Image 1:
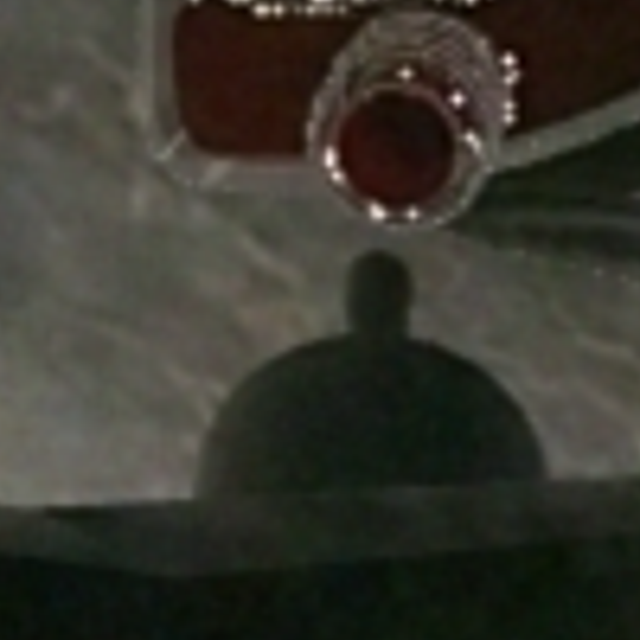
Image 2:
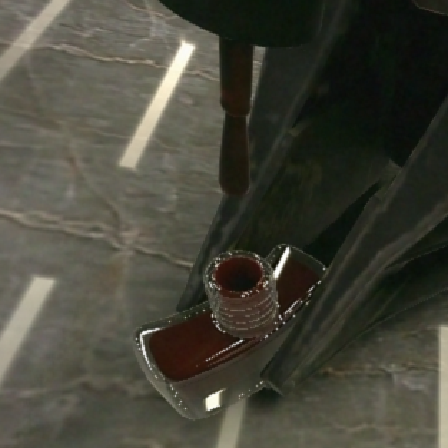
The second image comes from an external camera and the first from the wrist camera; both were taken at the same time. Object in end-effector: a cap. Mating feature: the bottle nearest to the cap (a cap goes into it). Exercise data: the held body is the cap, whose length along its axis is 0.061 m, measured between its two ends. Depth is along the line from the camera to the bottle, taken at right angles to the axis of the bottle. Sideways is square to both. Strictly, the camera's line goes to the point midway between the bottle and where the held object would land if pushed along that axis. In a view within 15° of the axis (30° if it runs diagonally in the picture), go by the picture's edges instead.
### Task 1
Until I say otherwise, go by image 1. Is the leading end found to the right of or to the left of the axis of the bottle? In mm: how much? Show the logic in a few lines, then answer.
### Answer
Leading end at (377, 274), bottle at (395, 150)
Gap along the axis ≈ 21.0 mm
Pushed straight in, it lands at (423, 150)
Its miss has a component of 25.4 px right
Scale that way ≈ 16.14 px/mm
Offset = 25.4 / 16.14 = 1.6 mm
Final answer: Right, 1.6 mm
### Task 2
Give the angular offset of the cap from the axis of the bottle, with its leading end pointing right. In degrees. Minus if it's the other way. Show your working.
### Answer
Leading end at (377, 274)
20 mm back along its center line: (370, 444)
If it were straight, that would be at (316, 440)
The difference has a component of 52.2 px right
At about 22.42 px/mm, that's 52.2 / 22.42 = 2.3 mm
Its tail end leans asin(2.3 / 20) = 7° that way, so its leading end points left
Final answer: -7
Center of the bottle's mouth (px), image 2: (238, 274)
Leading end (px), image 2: (234, 189)
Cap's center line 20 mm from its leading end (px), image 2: (236, 48)
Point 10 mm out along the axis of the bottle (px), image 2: (231, 241)
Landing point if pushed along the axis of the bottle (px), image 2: (248, 270)
